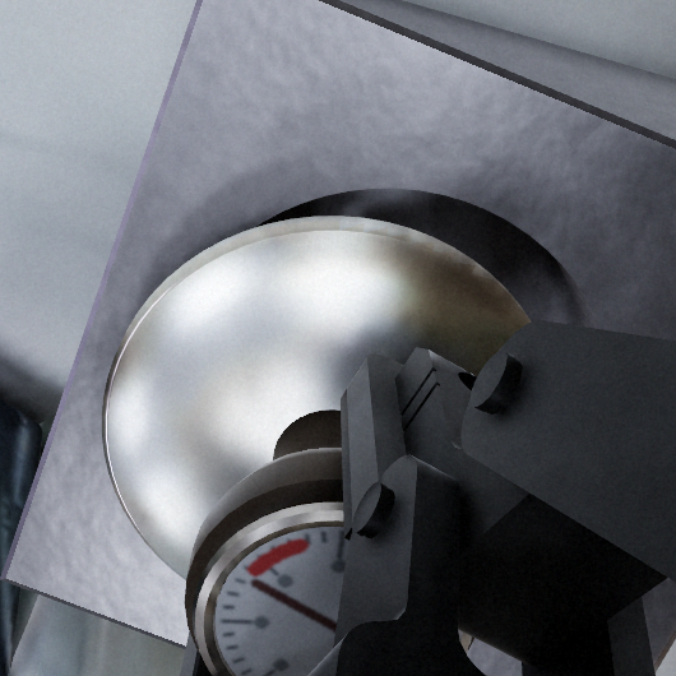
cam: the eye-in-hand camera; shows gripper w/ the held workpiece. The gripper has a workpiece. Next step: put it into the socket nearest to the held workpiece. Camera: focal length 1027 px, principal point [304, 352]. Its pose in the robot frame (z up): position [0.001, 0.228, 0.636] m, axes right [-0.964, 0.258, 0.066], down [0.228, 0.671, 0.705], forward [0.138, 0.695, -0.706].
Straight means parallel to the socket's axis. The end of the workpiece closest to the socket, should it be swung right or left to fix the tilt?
It should be swung right.
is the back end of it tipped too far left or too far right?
right
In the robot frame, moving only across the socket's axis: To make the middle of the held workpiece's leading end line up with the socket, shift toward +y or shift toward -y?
+y
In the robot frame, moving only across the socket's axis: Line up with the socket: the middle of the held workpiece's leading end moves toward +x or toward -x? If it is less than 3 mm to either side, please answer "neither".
-x
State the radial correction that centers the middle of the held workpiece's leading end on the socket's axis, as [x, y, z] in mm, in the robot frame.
[-8.2, 2.0, 1.1]
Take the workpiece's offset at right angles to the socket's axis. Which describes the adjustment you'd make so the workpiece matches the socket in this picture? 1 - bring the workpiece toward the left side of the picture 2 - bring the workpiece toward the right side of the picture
2
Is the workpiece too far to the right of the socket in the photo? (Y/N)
N
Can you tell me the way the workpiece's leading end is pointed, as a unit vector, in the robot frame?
[0.02, 0.37, -0.93]
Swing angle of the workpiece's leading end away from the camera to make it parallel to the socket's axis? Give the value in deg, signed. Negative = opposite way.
+6
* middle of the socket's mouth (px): [383, 415]
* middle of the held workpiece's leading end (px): [330, 434]
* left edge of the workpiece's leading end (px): [105, 429]
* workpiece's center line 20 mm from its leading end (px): [331, 501]
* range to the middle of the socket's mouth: 17.4 cm
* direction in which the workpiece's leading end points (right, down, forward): [0.02, -0.40, 0.91]
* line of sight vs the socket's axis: 21 degrees
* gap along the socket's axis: 9.3 mm
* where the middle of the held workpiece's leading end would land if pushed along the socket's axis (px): [332, 413]
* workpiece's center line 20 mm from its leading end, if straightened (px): [324, 487]
